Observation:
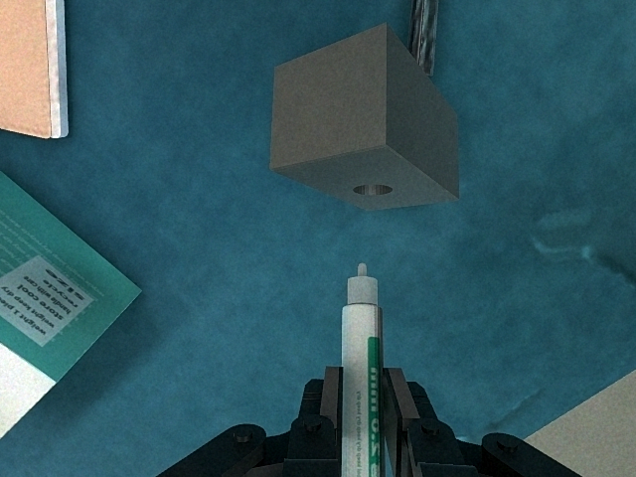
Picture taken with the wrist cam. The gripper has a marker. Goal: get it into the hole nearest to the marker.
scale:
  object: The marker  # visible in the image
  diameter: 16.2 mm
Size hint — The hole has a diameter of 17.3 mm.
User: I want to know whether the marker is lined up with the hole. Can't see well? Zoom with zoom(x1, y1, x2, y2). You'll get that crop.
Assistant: zoom(180, 120, 520, 460)
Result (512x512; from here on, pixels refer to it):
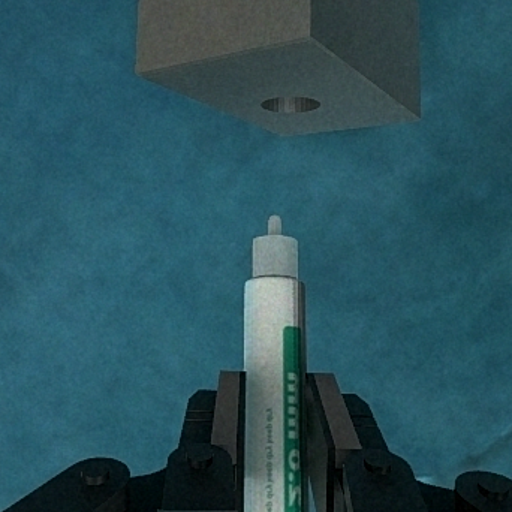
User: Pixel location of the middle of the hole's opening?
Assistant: [290, 105]
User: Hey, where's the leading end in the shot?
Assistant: [274, 215]
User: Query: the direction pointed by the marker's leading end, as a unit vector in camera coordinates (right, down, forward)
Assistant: [0.03, -0.94, 0.35]
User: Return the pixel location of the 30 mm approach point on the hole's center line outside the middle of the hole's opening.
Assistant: [289, 207]
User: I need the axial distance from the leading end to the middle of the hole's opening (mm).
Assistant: 32.4
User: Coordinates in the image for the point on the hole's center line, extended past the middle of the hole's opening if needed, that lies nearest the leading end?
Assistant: [289, 215]
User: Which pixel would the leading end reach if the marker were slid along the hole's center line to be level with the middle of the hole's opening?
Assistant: [276, 103]
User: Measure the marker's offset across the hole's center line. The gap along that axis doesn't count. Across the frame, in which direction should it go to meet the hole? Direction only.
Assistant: right
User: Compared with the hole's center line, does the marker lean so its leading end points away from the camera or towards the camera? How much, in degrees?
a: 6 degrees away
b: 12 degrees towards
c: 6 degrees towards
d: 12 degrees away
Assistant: d
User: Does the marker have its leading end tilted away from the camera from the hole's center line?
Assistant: Yes
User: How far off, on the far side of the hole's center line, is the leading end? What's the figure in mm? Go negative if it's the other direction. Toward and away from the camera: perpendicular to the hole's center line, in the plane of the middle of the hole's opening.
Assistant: -1.7
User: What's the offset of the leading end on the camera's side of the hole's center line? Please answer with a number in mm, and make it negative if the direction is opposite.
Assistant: 1.7
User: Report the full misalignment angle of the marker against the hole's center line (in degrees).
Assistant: 12
